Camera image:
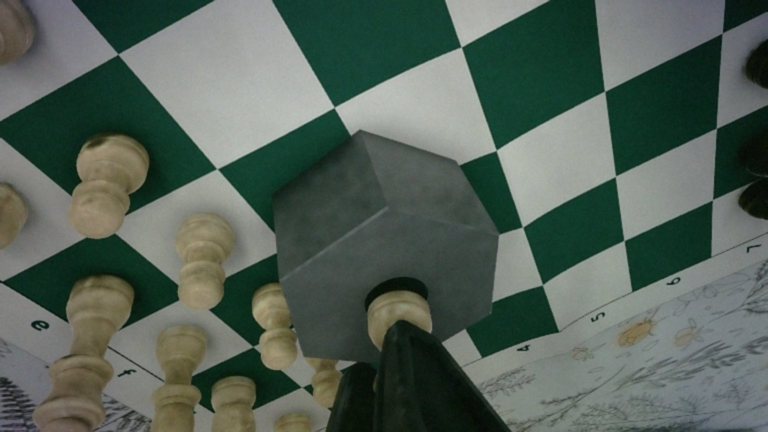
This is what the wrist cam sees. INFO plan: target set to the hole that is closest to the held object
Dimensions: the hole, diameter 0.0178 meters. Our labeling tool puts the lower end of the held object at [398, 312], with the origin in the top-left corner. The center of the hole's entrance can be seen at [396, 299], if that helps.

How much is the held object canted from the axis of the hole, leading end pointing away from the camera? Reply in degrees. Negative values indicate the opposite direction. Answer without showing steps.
6.9

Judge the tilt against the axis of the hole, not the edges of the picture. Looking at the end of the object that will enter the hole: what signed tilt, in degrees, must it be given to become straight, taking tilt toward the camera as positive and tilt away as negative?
6.9°

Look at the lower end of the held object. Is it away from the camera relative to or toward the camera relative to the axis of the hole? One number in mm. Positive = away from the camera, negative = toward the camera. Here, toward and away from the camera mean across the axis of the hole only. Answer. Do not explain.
2.4

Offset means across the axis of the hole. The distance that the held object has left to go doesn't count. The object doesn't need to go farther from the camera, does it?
No, it doesn't.

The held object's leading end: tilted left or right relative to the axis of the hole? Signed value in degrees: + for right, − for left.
8.1

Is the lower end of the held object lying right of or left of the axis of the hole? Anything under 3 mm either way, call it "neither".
neither
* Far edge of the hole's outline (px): [402, 319]
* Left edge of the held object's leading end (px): [368, 318]
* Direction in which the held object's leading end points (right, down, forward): [-0.05, -0.57, 0.82]
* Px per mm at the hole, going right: 3.7
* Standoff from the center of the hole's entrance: 2.2 mm
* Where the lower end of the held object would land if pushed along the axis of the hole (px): [396, 305]
